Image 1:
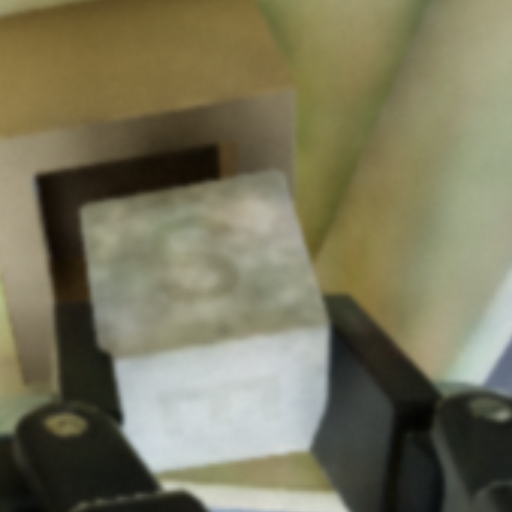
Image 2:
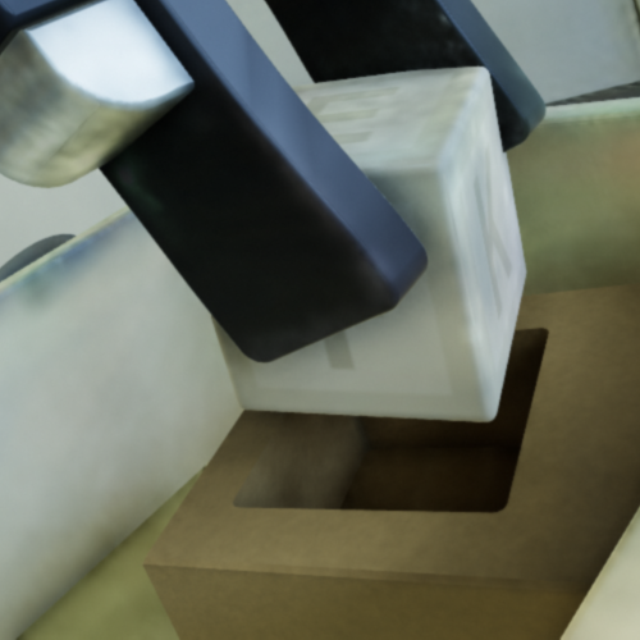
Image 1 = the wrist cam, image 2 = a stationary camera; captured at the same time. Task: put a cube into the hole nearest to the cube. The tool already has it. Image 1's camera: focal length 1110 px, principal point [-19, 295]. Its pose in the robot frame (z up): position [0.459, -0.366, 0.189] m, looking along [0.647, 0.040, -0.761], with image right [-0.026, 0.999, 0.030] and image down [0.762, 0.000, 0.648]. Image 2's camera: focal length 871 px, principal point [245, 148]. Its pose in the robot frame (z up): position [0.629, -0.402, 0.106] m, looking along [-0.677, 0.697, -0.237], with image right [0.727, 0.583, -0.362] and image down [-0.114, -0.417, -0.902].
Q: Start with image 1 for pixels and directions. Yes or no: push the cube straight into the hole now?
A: No. Swing the cube's back end 2 deg to the right and 8 deg toward the viewer, pivoting on its leading end. Roll it 2 deg clockwise, as seen from its back end. Shift the cube 6.3 mm to the left. Then guide it straight in.
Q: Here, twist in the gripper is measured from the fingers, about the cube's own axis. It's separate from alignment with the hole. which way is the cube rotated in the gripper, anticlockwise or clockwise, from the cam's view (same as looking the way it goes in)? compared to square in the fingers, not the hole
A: anticlockwise
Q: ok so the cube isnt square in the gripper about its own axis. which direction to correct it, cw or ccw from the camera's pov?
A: cw
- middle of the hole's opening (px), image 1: [142, 238]
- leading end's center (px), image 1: [187, 252]
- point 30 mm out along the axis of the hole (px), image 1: [171, 367]
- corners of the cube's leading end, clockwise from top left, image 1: [78, 202], [282, 165], [285, 297], [105, 327]
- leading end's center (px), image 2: [390, 340]
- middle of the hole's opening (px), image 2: [397, 413]
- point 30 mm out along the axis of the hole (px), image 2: [310, 189]
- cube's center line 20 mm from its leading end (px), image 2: [356, 196]
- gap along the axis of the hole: 6.1 mm
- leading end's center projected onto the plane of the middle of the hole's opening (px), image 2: [406, 381]
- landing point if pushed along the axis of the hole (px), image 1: [180, 229]
